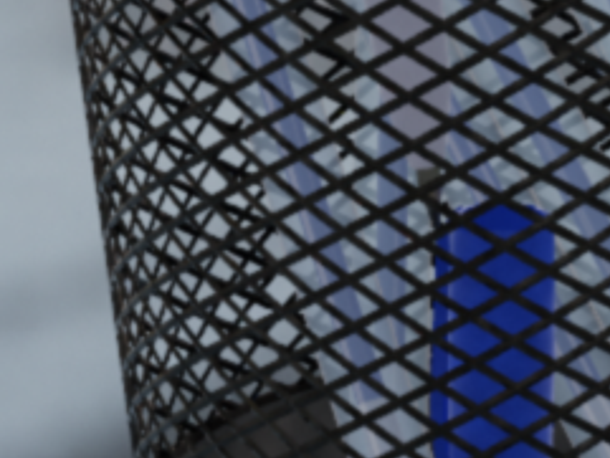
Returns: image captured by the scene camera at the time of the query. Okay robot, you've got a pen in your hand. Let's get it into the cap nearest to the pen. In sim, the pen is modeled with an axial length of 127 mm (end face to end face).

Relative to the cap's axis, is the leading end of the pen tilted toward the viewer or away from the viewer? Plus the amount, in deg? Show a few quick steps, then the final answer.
If it were straight, the pen would be seen about 70° from end-on
It's seen about 73° from end-on
Its upper end leans 73 - 70 = 3° away from the viewer, so its leading end points toward the viewer
So: 3 degrees toward
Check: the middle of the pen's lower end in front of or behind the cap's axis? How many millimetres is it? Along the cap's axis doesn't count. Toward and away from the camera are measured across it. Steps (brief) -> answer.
Leading end at (436, 227), cap at (502, 217)
Gap along the axis ≈ 1.7 mm
Pushed straight in, it lands at (436, 245)
Its miss has a component of 28.5 px toward the viewer
Scale that way ≈ 3.89 px/mm
Offset = 28.5 / 3.89 = 7.3 mm
So: 7.3 mm in front
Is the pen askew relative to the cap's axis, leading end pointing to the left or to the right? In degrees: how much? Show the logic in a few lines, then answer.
Leading end at (436, 227)
10 mm back along its center line: (420, 119)
If it were straight, that would be at (436, 120)
The difference has a component of 15.9 px to the left
At about 11.45 px/mm, that's 15.9 / 11.45 = 1.4 mm
Its upper end leans asin(1.4 / 10) = 8° that way, so its leading end points to the right
So: 8 degrees right
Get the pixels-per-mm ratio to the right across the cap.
11.2
